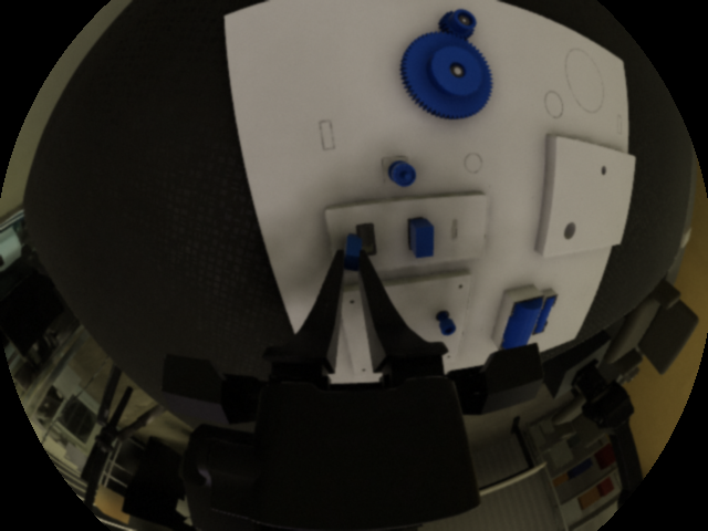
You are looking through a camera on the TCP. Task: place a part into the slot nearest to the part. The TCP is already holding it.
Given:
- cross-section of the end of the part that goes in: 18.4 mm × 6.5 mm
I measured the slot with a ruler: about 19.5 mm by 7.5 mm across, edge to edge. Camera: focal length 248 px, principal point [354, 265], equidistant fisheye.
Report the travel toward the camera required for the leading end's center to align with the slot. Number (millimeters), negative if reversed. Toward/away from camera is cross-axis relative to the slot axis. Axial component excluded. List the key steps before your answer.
Leading end at [350, 246], slot at [366, 240]
Gap along the axis ≈ 1.6 mm
Pushed straight in, it lands at [350, 245]
Its miss has a component of 3.1 px away from the camera
Scale that way ≈ 1.33 px/mm
Offset = 3.1 / 1.33 = 2.3 mm
So: 2.3

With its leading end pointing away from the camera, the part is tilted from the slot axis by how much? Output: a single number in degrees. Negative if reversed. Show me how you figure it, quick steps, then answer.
If it were straight, the part would be seen about 24° from end-on
It's seen about 23° from end-on
Its tail end leans 24 - 23 = 1° toward the camera, so its leading end points away from the camera
So: 1

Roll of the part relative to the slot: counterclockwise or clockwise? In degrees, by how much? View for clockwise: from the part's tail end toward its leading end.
clockwise, 19 degrees

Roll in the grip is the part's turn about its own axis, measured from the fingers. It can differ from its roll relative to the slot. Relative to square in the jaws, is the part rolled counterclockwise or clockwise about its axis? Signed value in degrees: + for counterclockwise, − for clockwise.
-12

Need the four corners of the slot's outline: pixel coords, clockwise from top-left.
[359, 227], [370, 226], [373, 252], [362, 253]

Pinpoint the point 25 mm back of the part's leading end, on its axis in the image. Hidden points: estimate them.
[351, 262]

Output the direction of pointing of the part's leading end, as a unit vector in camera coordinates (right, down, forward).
[-0.04, -0.46, 0.89]

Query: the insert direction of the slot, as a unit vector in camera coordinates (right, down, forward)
[-0.03, -0.48, 0.88]

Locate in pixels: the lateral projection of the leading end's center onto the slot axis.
[366, 241]
